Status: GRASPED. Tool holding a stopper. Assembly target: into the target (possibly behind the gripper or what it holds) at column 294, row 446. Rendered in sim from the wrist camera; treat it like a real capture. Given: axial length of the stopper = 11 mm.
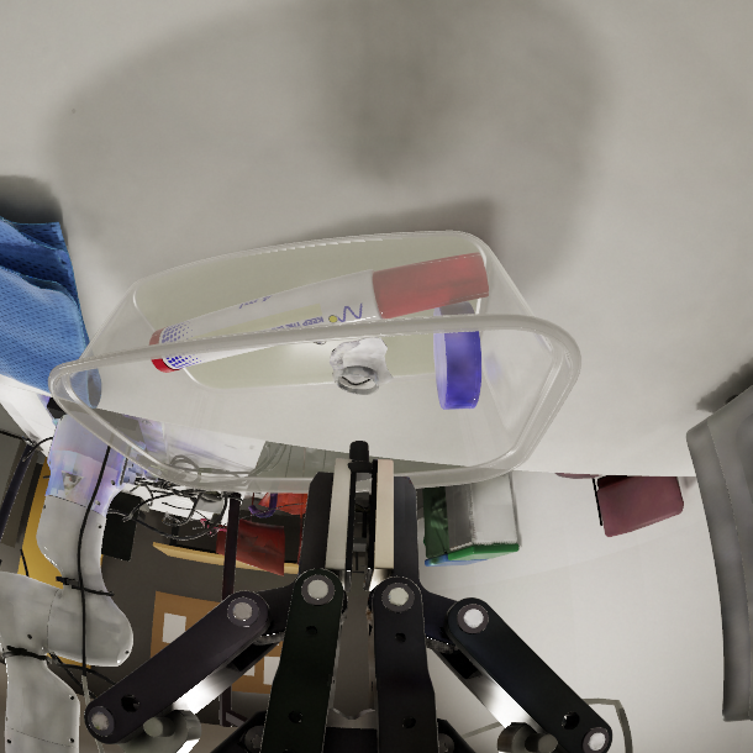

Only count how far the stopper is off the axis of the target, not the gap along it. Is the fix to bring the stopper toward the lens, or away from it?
Away from the lens, 11.2 mm.
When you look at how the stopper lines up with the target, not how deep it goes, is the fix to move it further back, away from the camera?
Yes
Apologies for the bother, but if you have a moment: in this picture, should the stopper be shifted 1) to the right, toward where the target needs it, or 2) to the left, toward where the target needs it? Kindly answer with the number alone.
2
